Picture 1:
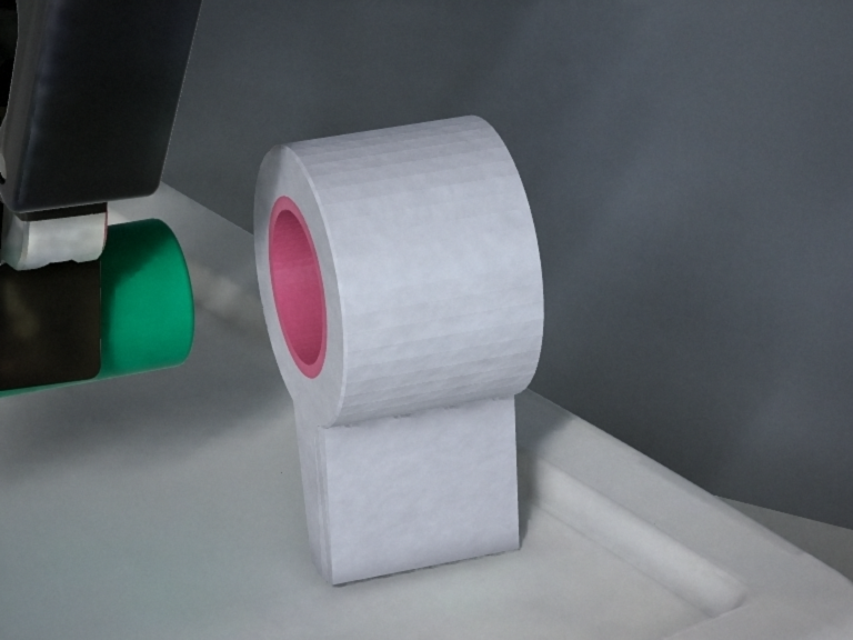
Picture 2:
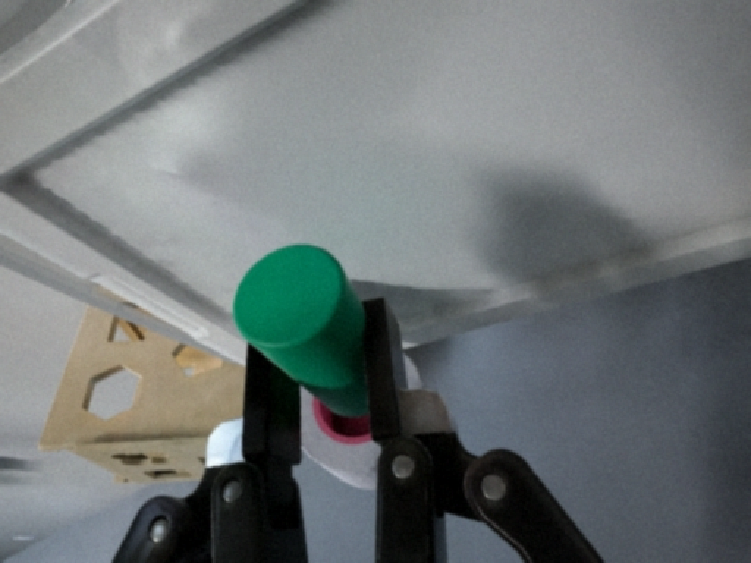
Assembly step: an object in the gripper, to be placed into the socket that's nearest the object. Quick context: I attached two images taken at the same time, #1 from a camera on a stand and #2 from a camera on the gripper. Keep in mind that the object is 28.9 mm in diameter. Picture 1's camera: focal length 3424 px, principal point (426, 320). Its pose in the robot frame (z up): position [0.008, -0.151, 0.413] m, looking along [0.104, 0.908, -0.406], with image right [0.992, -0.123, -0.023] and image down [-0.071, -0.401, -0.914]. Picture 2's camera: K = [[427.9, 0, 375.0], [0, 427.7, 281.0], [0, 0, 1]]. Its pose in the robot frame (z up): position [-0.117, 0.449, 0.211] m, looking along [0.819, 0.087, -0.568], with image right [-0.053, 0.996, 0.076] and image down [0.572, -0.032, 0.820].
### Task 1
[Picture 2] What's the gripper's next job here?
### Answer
Tilt the object's tail end 3° right, pivoting on its leading end. Shift the object 5.8 mm left. Then slide it straight in.
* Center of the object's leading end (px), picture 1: (170, 291)
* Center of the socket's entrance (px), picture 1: (297, 287)
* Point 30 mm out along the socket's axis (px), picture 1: (147, 312)
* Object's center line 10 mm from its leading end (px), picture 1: (121, 299)
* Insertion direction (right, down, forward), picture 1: [0.94, -0.16, 0.31]
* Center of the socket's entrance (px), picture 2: (355, 398)
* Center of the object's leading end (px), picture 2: (356, 377)
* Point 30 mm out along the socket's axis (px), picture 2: (336, 370)
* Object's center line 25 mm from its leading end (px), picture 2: (334, 350)
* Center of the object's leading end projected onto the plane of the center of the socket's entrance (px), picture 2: (369, 398)
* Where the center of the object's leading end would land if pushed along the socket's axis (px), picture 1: (287, 272)
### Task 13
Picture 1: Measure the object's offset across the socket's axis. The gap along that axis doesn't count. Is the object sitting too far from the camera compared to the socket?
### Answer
Yes
